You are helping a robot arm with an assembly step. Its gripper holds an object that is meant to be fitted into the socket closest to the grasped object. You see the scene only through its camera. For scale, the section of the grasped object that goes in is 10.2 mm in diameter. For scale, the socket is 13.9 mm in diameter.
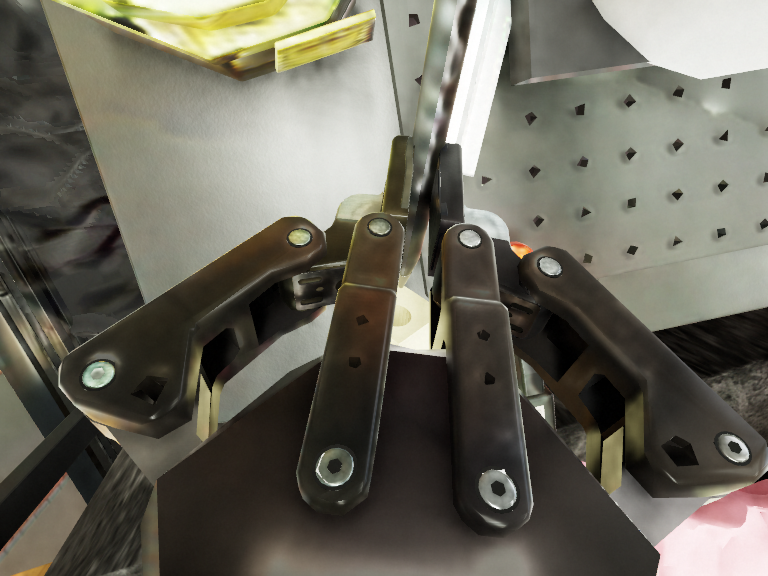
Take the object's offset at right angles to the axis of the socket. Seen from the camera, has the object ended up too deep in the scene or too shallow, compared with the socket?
Too deep

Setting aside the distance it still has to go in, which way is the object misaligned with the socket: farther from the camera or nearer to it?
Farther

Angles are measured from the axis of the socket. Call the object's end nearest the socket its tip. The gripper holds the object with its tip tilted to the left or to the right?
The tip is tilted to the left.

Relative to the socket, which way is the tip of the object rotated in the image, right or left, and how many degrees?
Left, 2 degrees

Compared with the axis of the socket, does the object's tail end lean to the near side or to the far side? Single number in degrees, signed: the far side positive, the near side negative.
-12

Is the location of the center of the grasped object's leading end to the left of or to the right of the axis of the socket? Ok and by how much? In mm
0.6 mm right

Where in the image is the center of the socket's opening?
[395, 315]

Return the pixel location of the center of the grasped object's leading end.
[400, 286]

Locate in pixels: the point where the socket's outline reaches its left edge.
[378, 312]

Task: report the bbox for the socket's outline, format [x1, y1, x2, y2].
[378, 304, 411, 326]

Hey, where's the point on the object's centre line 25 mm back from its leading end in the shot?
[409, 242]

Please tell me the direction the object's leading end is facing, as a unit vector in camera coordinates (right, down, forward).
[-0.10, 0.64, 0.77]

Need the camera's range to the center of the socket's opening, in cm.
19.6 cm

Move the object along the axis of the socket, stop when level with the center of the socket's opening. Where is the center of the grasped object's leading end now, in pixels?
[397, 312]

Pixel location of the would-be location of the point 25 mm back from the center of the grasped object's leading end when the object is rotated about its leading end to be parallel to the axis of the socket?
[408, 234]

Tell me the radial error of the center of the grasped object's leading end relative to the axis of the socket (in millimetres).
2.3
